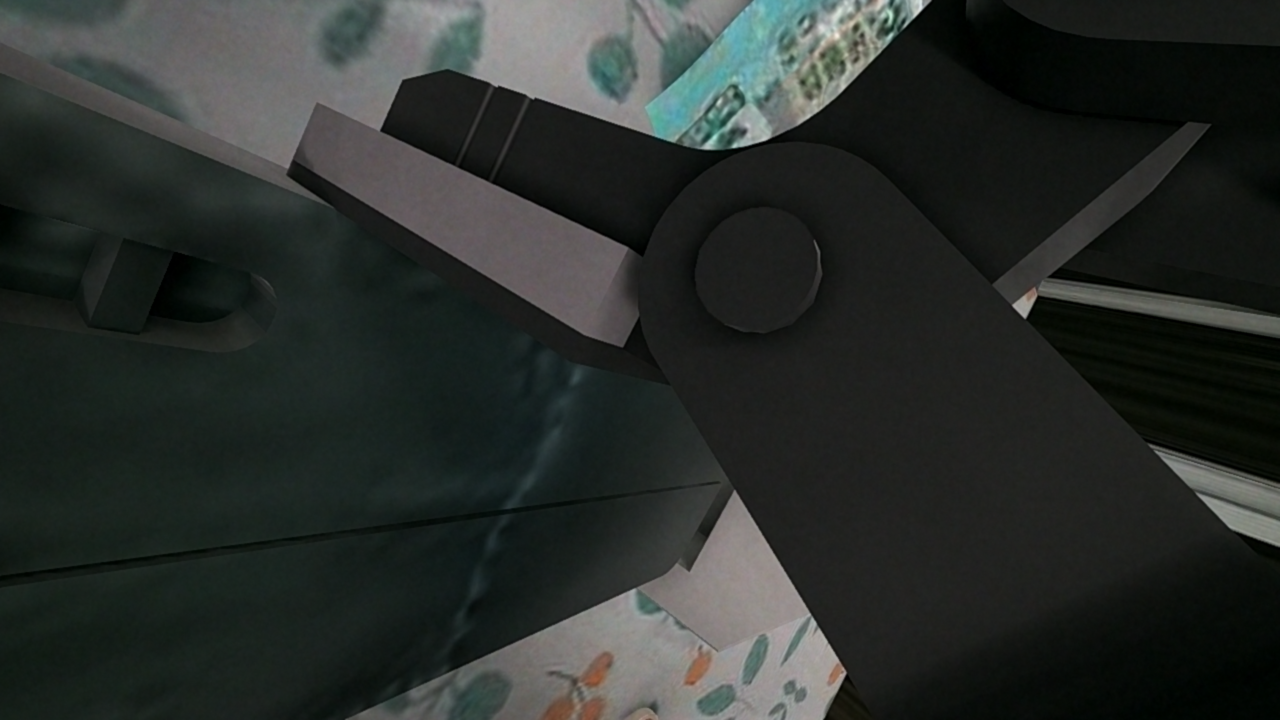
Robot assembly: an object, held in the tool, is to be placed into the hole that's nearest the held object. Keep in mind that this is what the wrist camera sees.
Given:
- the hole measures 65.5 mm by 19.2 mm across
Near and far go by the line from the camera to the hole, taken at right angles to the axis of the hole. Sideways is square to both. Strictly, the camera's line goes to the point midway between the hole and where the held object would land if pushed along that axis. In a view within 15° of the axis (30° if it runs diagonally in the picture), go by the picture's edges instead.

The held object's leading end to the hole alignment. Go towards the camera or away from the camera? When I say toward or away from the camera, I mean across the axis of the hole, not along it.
towards
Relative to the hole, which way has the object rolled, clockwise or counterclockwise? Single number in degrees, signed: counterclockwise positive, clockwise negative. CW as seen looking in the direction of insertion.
0
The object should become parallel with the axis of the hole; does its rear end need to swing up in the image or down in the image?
down
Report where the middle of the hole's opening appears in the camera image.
[711, 464]
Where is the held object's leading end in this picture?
[702, 466]
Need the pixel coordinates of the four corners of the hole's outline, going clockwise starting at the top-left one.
[733, 352], [792, 383], [689, 572], [638, 535]
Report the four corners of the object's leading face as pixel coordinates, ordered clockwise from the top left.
[727, 371], [772, 396], [677, 563], [638, 530]
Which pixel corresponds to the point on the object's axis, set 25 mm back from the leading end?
[665, 468]
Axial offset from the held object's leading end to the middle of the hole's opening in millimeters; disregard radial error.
4 mm
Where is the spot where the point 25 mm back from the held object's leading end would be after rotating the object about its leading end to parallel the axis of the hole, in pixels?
[673, 483]
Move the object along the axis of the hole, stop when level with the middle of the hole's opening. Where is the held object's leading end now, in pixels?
[706, 464]
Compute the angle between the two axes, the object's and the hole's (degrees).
9
